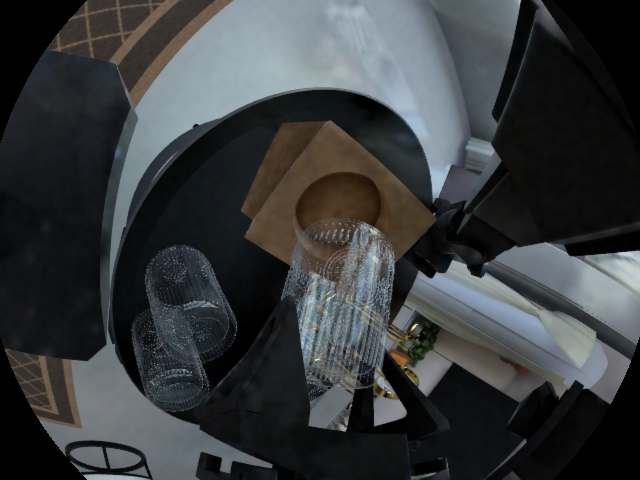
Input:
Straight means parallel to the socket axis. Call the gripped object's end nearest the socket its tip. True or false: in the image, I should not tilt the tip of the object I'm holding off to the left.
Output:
False

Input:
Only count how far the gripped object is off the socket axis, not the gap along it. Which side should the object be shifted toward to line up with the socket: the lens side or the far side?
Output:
the lens side

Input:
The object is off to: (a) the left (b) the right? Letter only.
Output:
a

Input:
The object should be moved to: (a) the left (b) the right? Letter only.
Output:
b

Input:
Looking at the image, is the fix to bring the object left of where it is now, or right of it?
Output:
The fix is to bring it right.

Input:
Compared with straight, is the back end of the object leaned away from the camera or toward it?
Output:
Away from the camera

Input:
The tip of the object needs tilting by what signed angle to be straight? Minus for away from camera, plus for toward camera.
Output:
-12°

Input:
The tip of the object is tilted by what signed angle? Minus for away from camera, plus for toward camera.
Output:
+12°
